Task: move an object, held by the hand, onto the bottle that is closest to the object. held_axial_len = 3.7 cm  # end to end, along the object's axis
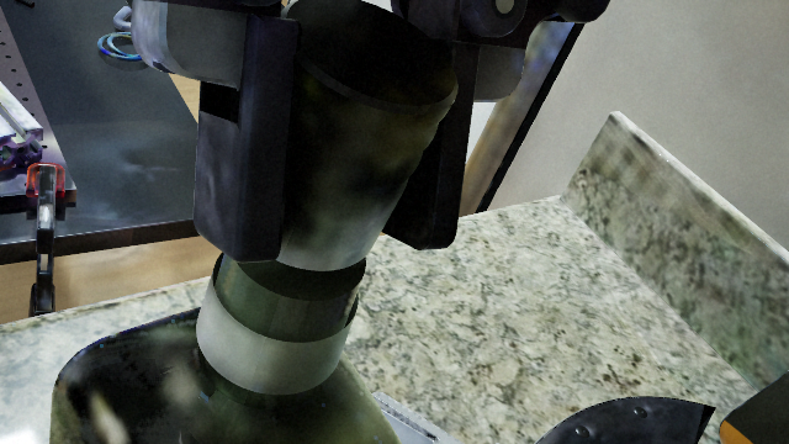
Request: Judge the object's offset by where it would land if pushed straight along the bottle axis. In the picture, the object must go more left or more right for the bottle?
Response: More right
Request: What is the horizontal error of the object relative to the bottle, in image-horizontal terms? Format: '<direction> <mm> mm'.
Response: left 2.0 mm
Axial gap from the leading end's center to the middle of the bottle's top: 8.8 mm
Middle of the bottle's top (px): (299, 248)
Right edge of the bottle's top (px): (366, 269)
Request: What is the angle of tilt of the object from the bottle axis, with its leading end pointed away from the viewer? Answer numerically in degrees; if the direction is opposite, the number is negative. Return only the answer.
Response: 2
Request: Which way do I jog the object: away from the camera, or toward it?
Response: toward
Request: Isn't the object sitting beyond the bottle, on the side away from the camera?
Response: Yes
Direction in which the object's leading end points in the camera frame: [-0.38, 0.68, 0.63]
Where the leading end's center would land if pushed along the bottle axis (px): (291, 241)
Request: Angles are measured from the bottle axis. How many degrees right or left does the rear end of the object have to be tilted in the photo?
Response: 5° left.
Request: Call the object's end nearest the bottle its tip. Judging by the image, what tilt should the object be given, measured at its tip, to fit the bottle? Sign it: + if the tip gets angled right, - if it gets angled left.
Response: 5°
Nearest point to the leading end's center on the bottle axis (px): (310, 215)
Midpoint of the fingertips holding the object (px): (327, 242)
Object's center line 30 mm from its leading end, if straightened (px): (344, 74)
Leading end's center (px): (301, 208)
